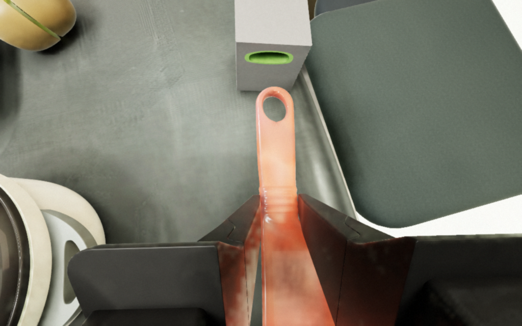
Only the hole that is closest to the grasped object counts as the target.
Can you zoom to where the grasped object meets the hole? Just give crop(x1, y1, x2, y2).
crop(170, 30, 390, 250)
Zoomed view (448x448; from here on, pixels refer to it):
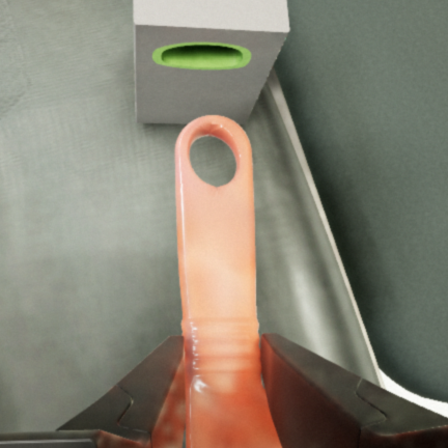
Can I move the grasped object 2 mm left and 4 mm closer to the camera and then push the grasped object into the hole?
No. Tilt the grasped object's rear end 2° farther from the camera, pivoting on its leading end. Then make that move, and push it straight in.
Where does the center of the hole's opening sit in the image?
(202, 56)
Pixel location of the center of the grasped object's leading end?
(211, 119)
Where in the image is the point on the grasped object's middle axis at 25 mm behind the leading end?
(217, 191)
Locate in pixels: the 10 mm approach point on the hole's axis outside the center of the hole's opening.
(203, 84)
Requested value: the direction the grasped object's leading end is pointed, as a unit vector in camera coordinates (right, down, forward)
[-0.05, -0.97, 0.22]
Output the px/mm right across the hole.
3.1
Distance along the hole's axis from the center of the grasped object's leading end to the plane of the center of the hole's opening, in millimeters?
20 mm
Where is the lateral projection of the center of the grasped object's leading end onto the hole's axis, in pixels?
(205, 113)
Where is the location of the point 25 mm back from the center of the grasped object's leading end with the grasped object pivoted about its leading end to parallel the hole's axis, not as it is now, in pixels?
(216, 193)
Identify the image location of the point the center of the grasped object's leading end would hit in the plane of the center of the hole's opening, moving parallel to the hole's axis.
(208, 64)
